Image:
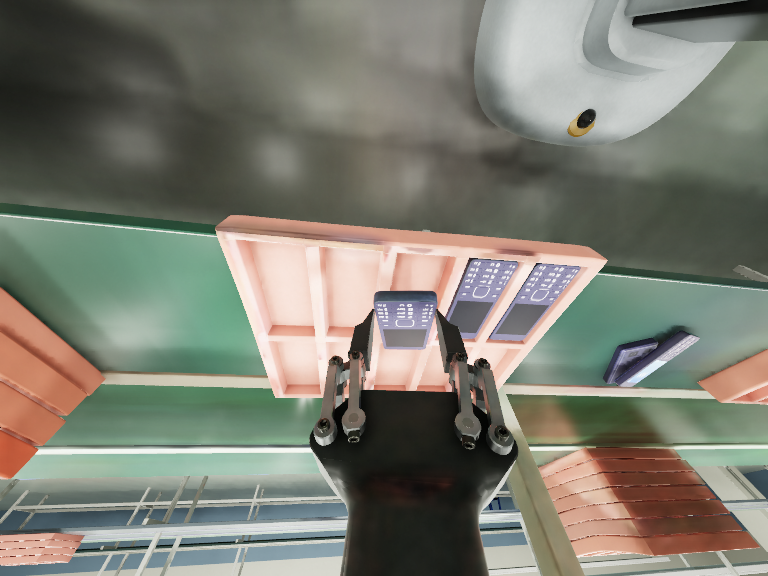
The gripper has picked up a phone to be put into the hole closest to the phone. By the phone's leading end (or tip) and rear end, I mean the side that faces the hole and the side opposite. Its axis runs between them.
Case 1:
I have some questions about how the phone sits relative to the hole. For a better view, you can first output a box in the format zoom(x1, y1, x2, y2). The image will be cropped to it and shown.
zoom(280, 190, 480, 390)
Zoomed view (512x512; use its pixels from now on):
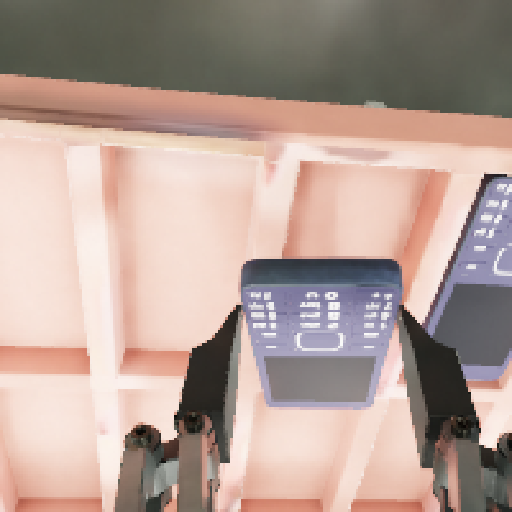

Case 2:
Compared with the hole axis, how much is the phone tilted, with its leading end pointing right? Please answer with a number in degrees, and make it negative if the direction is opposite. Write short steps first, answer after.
Leading end at (319, 332)
10 mm back along its center line: (319, 354)
If it were straight, that would be at (321, 350)
The difference has a component of 3.1 px left
At about 2.37 px/mm, that's 3.1 / 2.37 = 1.3 mm
Its rear end leans asin(1.3 / 10) = 7° that way, so its leading end points right
Answer: +7

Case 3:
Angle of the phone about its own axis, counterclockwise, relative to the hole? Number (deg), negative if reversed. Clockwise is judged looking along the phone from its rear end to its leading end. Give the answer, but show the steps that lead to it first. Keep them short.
Across its leading end, its midline runs from (260, 332) to (378, 333)
Matched to the hole, that would run from (260, 328) to (376, 337)
So it's rolled about 11° counterclockwise
Answer: +11

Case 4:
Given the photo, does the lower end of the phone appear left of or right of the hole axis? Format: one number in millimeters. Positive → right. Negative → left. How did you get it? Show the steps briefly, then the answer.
Leading end at (319, 332), hole at (341, 292)
Gap along the axis ≈ 25.0 mm
Pushed straight in, it lands at (313, 292)
Its miss has a component of 28.6 px left
Scale that way ≈ 2.15 px/mm
Offset = 28.6 / 2.15 = 13.3 mm
Answer: -13.3

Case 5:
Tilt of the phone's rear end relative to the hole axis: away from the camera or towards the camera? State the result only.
away

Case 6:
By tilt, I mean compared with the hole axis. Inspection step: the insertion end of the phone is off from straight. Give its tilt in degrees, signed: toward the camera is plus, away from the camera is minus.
17°
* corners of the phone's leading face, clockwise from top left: (245, 254), (396, 252), (367, 384), (270, 383)
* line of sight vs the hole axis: 45 degrees
